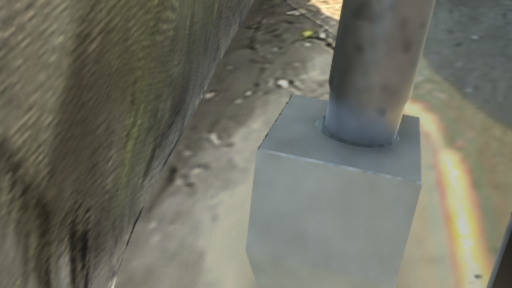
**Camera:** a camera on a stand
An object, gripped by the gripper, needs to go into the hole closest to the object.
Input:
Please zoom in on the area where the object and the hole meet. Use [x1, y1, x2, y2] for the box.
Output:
[252, 0, 512, 260]
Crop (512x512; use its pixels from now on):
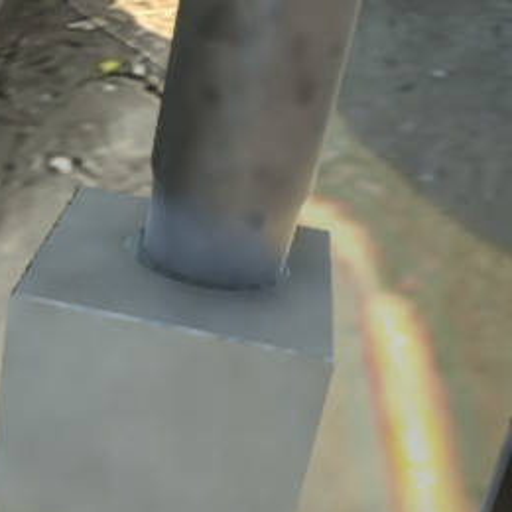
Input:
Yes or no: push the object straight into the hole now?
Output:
No. Shift the object 1 mm left and 2 mm to the far side. Then slide it straight in.
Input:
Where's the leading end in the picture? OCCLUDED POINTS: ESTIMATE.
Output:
(213, 252)
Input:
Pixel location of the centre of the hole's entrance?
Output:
(207, 254)
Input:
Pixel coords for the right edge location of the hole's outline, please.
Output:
(290, 270)
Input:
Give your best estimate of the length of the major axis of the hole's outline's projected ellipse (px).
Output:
166 px
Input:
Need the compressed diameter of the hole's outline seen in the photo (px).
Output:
62 px
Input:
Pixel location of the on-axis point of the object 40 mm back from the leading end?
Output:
(263, 20)
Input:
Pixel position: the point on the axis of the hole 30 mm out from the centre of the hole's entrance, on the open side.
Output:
(240, 86)
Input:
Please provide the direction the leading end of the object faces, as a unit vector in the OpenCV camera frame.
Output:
[-0.11, 0.89, 0.45]
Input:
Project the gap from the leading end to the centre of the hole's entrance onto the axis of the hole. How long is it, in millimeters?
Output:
1 mm
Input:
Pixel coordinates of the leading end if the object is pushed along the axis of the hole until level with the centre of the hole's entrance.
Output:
(212, 259)
